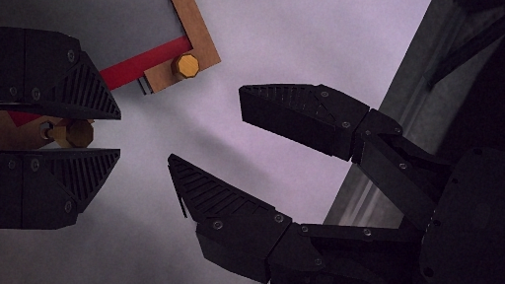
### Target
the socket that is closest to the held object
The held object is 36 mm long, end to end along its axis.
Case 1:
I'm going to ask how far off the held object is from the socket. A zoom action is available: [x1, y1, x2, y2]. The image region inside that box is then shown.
[0, 70, 100, 170]
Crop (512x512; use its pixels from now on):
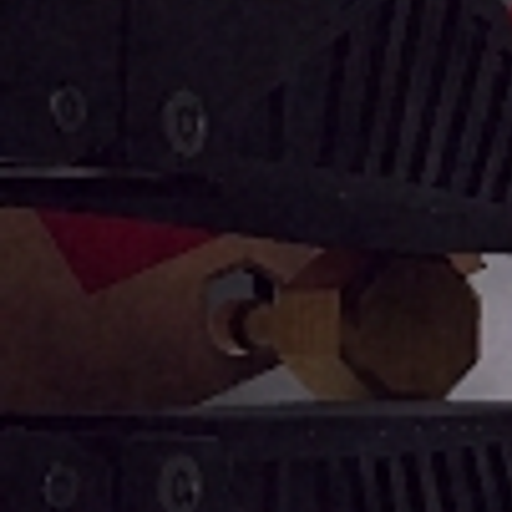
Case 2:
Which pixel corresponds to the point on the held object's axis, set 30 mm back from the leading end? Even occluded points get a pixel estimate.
(380, 326)
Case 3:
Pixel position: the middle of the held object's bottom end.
(218, 326)
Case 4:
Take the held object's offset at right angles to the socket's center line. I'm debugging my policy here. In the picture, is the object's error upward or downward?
Downward
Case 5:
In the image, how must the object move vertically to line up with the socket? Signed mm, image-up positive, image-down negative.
+2.2 mm
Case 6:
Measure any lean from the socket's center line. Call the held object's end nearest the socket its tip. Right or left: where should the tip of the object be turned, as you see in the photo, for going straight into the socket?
right
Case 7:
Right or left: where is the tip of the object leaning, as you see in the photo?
left
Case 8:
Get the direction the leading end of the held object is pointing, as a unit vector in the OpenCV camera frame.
[-0.82, -0.01, 0.57]
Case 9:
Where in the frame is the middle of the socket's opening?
(246, 304)
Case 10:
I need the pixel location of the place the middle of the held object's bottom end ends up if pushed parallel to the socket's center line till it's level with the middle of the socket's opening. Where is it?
(216, 325)
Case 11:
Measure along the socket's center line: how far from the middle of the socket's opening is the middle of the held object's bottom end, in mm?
Can't tell exactly when looking along the axis: about 0 to 8 mm. A side view would settle it.
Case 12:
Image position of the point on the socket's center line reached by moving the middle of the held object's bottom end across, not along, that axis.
(248, 305)
